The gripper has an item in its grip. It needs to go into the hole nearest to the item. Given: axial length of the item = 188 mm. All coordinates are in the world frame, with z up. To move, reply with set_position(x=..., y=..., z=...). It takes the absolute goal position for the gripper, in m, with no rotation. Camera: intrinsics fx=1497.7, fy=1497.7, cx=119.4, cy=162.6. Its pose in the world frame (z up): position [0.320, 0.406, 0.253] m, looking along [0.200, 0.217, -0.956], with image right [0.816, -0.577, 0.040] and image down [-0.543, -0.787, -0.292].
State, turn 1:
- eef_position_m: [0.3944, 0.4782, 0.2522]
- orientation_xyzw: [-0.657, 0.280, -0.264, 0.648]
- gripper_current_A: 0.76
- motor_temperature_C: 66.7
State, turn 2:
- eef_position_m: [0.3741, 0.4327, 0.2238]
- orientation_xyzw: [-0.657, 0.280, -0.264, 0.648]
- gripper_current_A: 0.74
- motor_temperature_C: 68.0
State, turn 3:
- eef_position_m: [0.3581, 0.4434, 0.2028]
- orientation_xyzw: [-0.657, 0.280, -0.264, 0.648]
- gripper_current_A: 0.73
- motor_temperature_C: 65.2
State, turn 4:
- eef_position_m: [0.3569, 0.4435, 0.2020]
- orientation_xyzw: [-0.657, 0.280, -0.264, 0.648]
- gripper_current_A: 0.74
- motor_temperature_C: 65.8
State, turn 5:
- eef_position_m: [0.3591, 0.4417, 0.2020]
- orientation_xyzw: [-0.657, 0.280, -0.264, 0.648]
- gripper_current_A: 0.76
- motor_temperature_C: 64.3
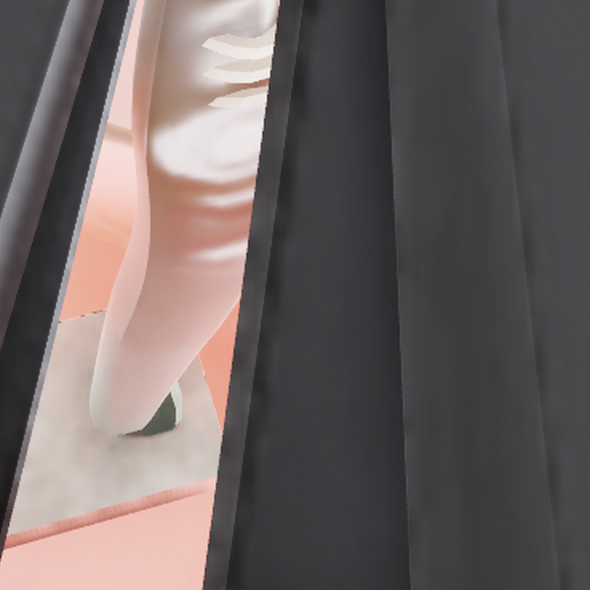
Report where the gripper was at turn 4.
[0.3569, 0.4435, 0.2020]
